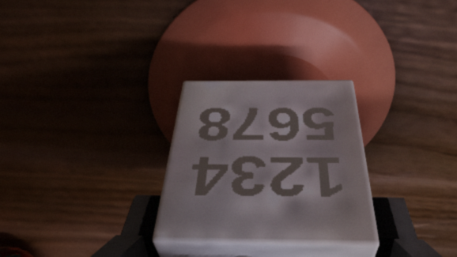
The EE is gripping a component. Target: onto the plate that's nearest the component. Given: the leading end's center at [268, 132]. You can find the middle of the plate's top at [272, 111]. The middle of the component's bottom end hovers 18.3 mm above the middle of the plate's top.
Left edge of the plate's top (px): [200, 116]
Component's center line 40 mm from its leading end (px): [266, 239]
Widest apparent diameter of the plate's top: 146 px
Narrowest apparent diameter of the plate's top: 119 px
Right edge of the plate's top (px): [346, 105]
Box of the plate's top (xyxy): [200, 46, 345, 165]
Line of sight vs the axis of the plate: 36°
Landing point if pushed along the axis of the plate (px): [266, 103]
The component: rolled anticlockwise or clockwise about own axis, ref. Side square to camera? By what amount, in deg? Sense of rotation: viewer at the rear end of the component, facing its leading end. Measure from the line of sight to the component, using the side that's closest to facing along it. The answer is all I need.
Anticlockwise, 1°
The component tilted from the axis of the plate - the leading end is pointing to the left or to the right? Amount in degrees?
Right, 4°
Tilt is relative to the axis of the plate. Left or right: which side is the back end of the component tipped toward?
Left
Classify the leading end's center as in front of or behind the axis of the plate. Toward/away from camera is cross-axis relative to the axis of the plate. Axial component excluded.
In front
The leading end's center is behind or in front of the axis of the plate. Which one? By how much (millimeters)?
In front, 4.1 mm
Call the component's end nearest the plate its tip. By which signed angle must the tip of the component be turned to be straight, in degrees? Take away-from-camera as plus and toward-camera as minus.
+12°
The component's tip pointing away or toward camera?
toward
